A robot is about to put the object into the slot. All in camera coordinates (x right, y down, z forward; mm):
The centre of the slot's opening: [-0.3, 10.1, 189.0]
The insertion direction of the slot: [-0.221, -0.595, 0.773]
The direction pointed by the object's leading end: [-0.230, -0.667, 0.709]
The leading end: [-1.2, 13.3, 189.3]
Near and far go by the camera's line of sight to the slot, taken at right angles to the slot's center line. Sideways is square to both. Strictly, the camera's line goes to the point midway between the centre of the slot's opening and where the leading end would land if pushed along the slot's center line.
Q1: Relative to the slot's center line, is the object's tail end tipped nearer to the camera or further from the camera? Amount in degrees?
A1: 6° further

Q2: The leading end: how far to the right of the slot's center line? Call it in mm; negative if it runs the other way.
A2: -1.9

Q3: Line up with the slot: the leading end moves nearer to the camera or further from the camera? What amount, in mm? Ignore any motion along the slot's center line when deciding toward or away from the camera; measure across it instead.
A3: 2.3 mm nearer
